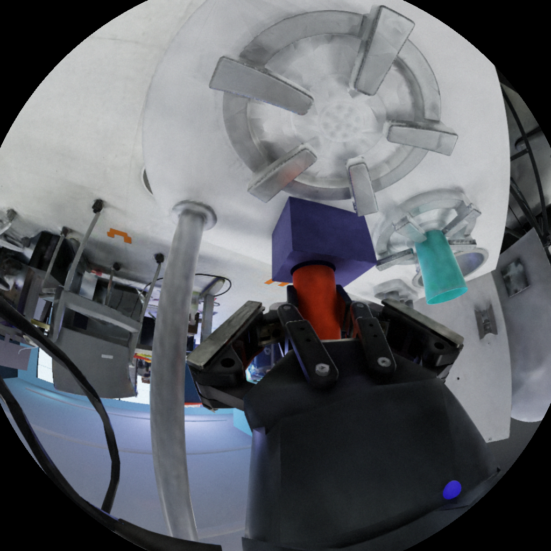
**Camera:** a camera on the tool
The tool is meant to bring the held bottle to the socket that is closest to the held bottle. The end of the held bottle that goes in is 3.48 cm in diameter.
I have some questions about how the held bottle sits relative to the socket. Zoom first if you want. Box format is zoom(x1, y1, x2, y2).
zoom(260, 220, 370, 330)
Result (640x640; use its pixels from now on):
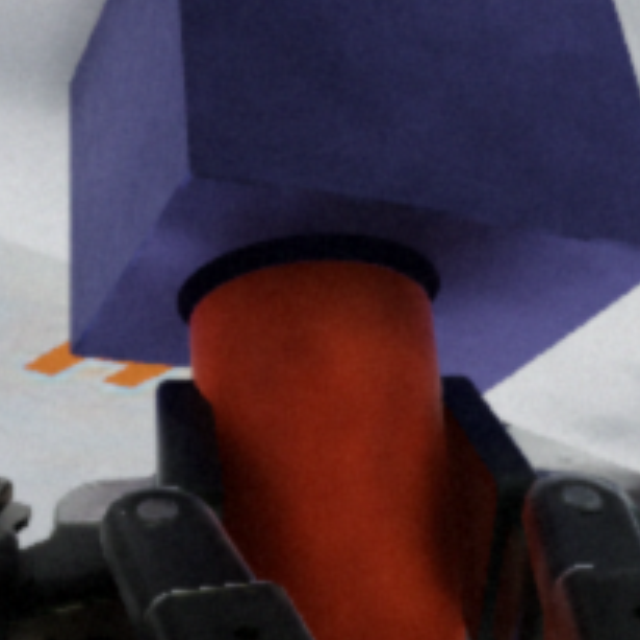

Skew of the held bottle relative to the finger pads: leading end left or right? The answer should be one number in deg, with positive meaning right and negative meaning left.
-1

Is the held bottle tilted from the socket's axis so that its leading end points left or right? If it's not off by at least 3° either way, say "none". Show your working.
Leading end at (309, 311)
30 mm back along its center line: (325, 516)
If it were straight, that would be at (326, 516)
The difference has a component of 1.2 px left
At about 7.44 px/mm, that's 1.2 / 7.44 = 0.2 mm
Its rear end leans asin(0.2 / 30) = 0° that way
Answer: none

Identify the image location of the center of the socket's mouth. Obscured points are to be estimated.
(309, 298)

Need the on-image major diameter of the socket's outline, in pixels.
265 px

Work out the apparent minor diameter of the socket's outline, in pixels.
116 px

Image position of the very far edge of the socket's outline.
(313, 350)

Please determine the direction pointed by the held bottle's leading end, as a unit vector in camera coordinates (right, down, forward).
[0.00, -0.91, 0.41]

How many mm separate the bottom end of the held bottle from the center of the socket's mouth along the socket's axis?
0.9 mm

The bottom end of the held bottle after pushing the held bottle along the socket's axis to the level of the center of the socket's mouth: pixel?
(309, 306)
